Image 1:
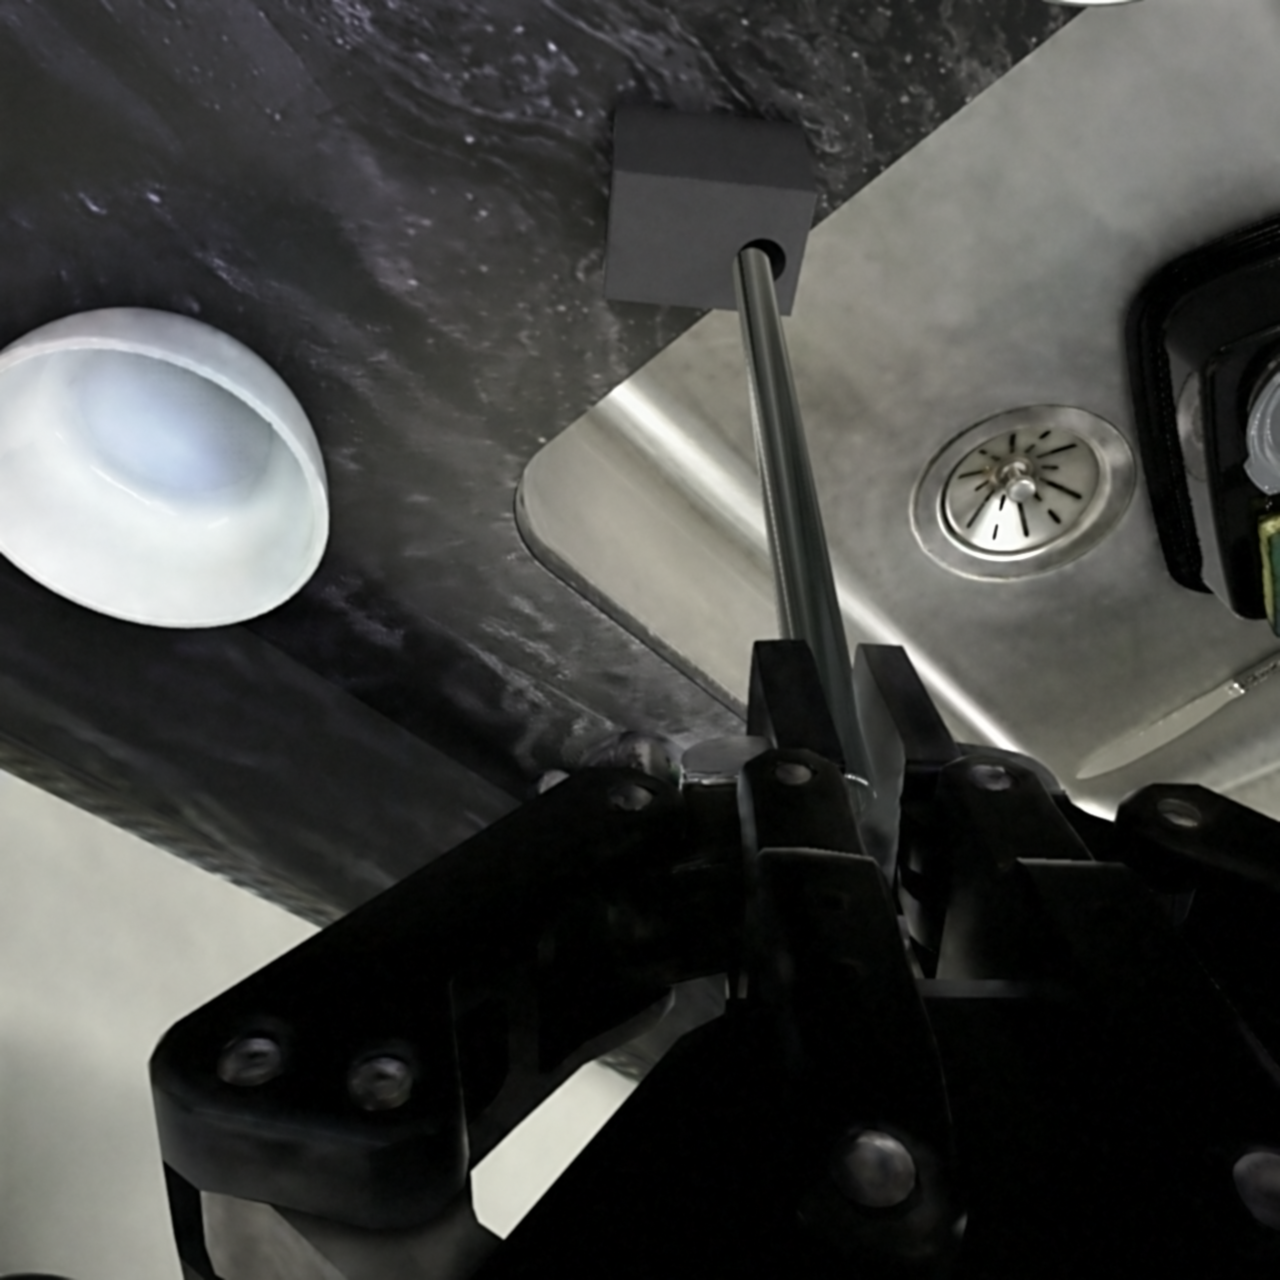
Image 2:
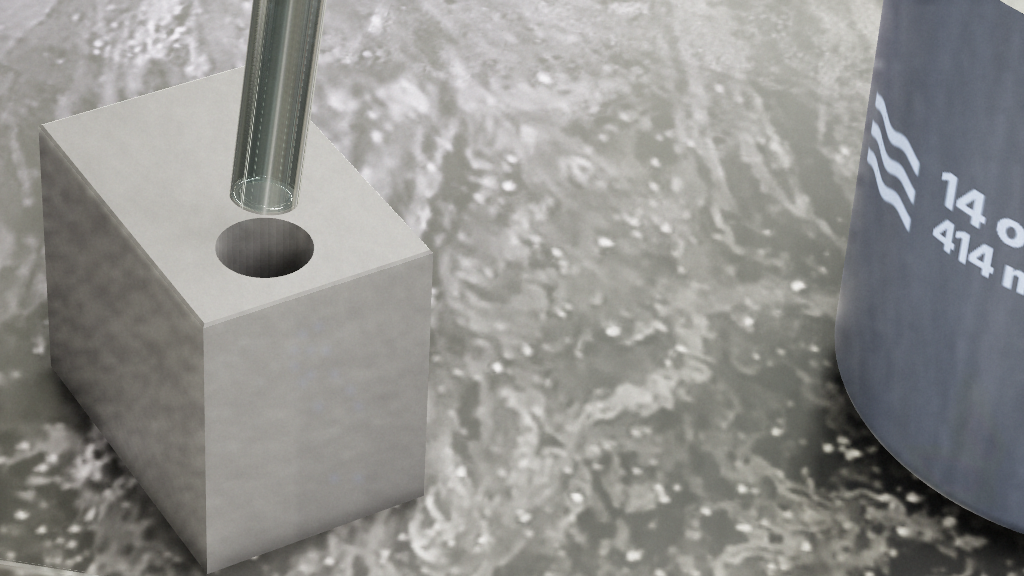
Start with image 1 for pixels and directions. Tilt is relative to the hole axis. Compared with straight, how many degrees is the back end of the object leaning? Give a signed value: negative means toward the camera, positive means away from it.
-8°

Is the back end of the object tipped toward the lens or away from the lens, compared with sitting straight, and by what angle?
Toward the lens, 8°

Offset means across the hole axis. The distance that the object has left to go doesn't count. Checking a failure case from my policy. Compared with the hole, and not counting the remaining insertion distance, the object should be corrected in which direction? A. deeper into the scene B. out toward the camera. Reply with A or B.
A

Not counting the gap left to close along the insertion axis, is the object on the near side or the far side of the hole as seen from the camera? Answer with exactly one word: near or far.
near

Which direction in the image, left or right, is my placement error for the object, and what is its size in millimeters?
Left, 2.7 mm
